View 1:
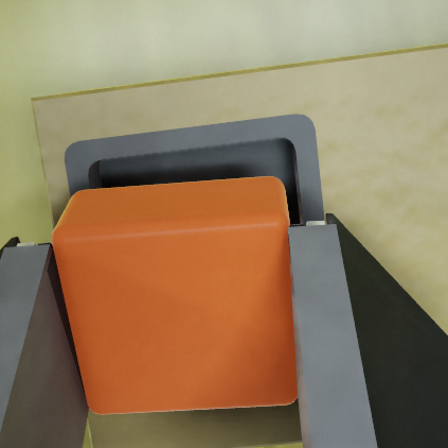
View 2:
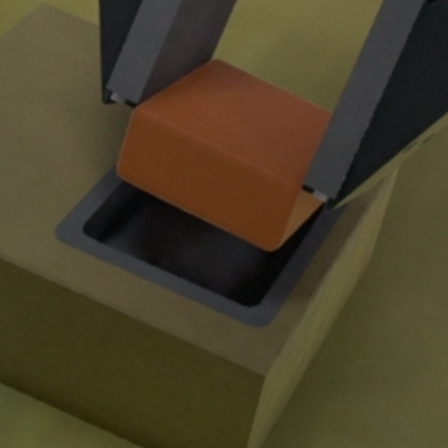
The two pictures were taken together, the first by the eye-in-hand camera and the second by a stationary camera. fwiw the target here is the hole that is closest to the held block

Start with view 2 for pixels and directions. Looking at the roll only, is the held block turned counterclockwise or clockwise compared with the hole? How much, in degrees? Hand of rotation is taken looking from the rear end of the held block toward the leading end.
clockwise, 2°

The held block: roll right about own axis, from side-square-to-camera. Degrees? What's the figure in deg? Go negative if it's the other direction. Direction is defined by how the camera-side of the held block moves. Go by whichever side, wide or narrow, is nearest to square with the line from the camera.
-17

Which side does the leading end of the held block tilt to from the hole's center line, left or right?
left

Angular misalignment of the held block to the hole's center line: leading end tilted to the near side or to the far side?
near side

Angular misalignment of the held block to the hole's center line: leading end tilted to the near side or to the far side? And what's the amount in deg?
near side, 13°

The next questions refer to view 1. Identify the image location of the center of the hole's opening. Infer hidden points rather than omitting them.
(202, 250)

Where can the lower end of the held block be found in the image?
(187, 270)

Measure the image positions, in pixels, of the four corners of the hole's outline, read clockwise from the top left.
(85, 161), (294, 135), (315, 336), (117, 357)

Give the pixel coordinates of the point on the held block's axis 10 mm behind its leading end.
(182, 307)

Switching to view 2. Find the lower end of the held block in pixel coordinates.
(230, 184)

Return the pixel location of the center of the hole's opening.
(211, 212)

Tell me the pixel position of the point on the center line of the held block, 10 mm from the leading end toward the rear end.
(246, 136)

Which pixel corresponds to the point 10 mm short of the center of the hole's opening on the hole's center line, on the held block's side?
(219, 172)

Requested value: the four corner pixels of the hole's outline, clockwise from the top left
(172, 125), (332, 195), (255, 311), (76, 232)

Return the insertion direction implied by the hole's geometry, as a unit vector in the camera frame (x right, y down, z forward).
[-0.27, 0.76, 0.59]

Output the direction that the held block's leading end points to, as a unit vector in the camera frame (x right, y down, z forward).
[-0.36, 0.85, 0.38]

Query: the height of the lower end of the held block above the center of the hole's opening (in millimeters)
7.4 mm

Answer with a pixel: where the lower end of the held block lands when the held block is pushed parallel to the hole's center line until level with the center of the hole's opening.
(223, 213)

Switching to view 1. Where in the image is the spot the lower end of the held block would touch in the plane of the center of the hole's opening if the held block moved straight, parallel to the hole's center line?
(191, 257)
